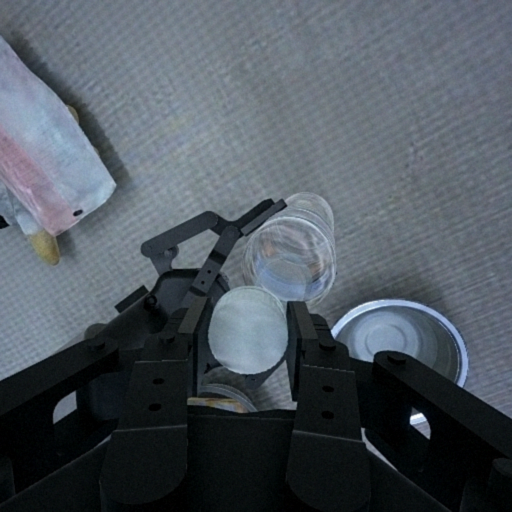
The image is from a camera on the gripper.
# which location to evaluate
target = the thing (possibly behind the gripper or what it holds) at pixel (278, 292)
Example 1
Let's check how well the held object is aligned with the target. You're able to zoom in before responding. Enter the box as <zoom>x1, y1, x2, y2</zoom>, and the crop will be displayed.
<zoom>160, 230, 330, 400</zoom>
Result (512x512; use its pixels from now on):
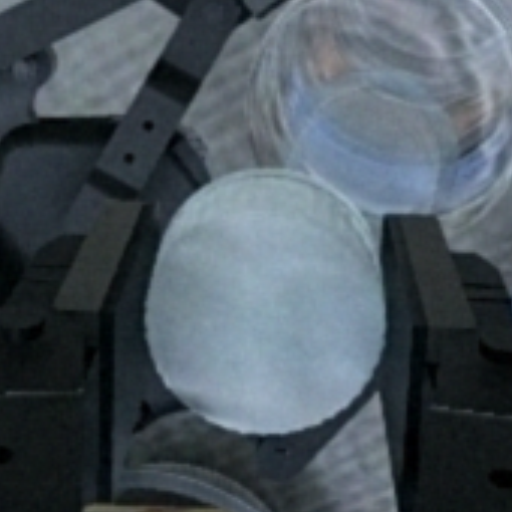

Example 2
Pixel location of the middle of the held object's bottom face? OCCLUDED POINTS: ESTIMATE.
[268, 276]

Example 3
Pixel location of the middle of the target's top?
[357, 187]

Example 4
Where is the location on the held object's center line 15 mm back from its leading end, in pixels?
[263, 322]

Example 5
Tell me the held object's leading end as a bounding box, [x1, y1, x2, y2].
[157, 167, 380, 381]

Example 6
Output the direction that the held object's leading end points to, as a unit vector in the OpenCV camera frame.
[0.02, -0.21, 0.98]

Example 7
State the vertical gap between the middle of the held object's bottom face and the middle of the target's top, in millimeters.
37.5 mm

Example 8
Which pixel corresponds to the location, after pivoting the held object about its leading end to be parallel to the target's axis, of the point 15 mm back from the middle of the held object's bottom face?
[245, 327]

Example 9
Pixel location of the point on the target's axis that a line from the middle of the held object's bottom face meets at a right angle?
[324, 284]

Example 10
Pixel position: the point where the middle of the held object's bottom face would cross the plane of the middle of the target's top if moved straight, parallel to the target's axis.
[311, 181]

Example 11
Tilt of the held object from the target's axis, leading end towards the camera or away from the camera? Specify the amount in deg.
Away, 6°

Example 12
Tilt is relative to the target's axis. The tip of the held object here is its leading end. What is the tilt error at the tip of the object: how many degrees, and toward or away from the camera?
6° away from the camera

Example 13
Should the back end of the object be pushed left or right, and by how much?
Left, 7°

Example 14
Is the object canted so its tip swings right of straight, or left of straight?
Left
